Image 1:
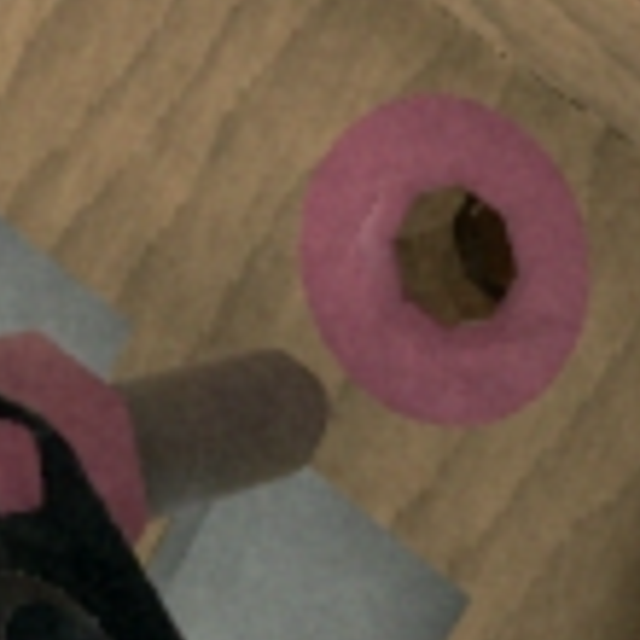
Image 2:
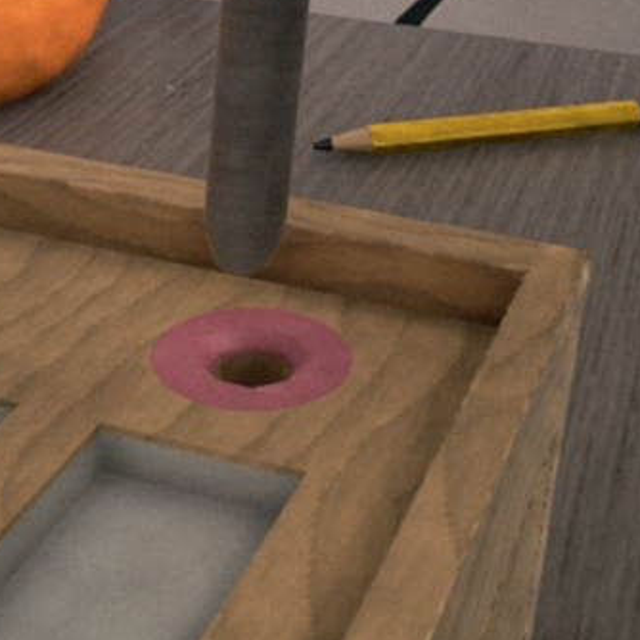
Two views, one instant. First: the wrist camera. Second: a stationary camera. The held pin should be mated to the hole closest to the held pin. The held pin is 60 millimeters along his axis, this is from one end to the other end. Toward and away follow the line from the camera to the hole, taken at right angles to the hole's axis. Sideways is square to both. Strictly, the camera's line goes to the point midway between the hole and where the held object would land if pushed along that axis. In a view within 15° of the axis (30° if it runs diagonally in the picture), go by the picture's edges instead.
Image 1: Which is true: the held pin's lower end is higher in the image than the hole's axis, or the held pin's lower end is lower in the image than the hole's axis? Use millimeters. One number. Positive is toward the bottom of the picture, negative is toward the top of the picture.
5.8

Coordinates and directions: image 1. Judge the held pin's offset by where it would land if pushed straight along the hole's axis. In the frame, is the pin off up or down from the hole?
down

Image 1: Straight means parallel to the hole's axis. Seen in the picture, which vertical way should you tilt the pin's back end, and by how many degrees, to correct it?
Down, 2°

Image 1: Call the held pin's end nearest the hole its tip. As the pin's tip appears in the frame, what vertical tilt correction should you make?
Tip tilted up

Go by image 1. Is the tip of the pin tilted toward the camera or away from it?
away

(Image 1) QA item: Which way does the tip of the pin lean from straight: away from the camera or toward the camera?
The tip leans 6° away from the camera.

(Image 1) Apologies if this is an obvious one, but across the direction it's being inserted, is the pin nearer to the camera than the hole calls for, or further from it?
further
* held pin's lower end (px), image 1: [294, 405]
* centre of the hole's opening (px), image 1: [440, 260]
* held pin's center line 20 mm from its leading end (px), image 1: [133, 451]
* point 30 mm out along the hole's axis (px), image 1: [186, 337]
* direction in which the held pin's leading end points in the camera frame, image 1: [0.41, 0.06, 0.91]
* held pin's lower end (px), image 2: [240, 265]
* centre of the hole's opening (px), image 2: [251, 356]
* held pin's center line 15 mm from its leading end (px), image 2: [254, 116]
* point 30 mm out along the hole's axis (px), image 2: [255, 90]
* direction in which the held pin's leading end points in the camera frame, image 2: [-0.12, 0.89, 0.43]
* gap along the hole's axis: 14.7 mm
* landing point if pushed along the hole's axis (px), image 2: [239, 391]
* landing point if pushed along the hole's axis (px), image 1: [411, 363]
